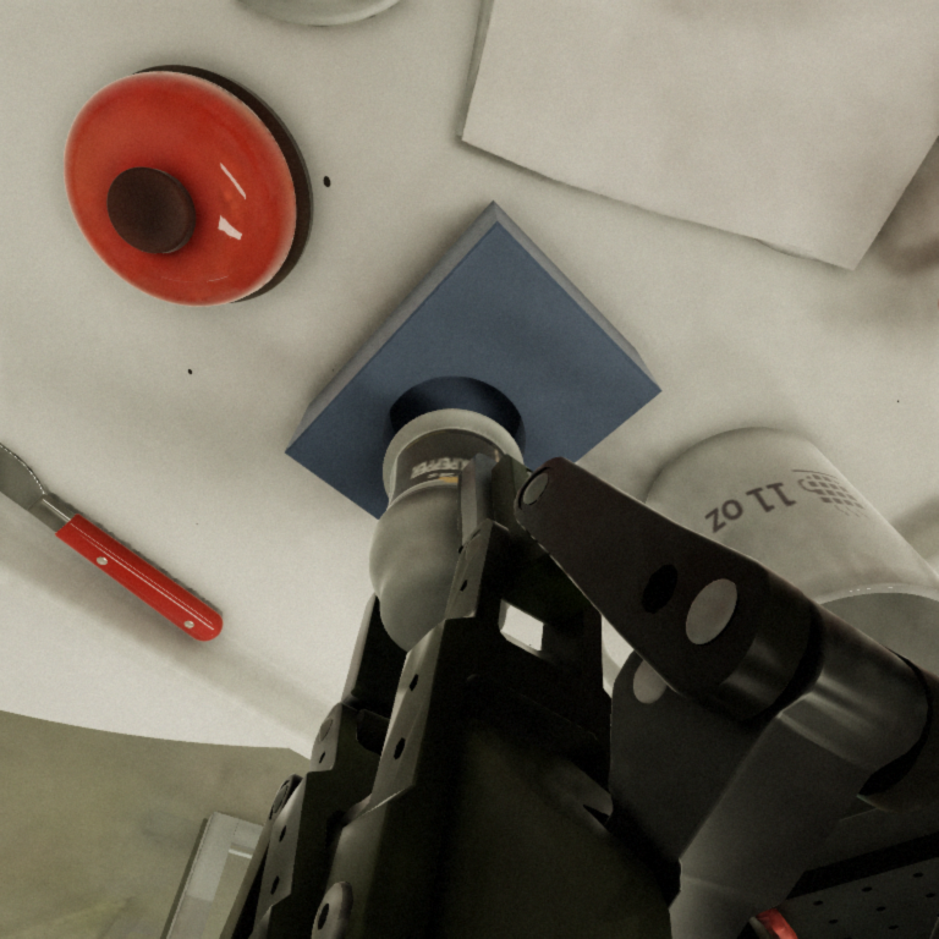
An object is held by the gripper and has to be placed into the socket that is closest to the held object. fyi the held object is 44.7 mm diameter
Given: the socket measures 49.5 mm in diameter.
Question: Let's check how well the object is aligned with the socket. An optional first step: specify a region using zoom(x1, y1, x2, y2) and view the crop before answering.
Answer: zoom(220, 190, 730, 700)
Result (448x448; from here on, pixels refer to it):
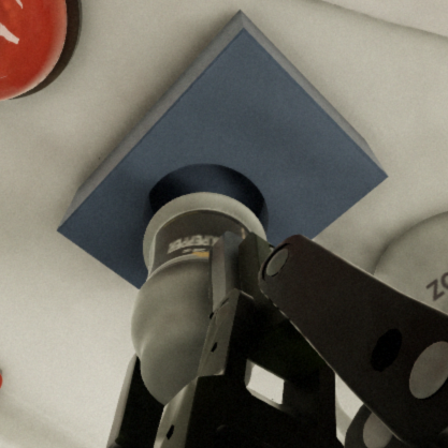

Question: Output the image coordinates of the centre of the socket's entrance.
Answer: (205, 221)

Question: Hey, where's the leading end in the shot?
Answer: (205, 249)

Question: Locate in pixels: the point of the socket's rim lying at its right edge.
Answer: (268, 224)

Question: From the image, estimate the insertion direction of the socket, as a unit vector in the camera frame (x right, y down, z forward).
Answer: [0.00, -0.53, 0.85]

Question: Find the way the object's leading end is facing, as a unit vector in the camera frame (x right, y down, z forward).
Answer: [0.01, -0.45, 0.89]

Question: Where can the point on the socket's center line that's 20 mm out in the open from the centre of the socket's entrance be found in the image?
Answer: (204, 248)

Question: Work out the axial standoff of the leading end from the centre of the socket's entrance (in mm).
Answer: 20.0 mm

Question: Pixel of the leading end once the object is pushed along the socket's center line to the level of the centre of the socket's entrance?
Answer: (206, 222)

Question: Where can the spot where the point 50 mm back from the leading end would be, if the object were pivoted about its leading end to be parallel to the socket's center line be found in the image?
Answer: (201, 342)

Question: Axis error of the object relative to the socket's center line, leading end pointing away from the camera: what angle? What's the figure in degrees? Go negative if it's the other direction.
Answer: +5

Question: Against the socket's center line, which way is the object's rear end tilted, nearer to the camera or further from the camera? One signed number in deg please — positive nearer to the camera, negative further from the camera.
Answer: +5
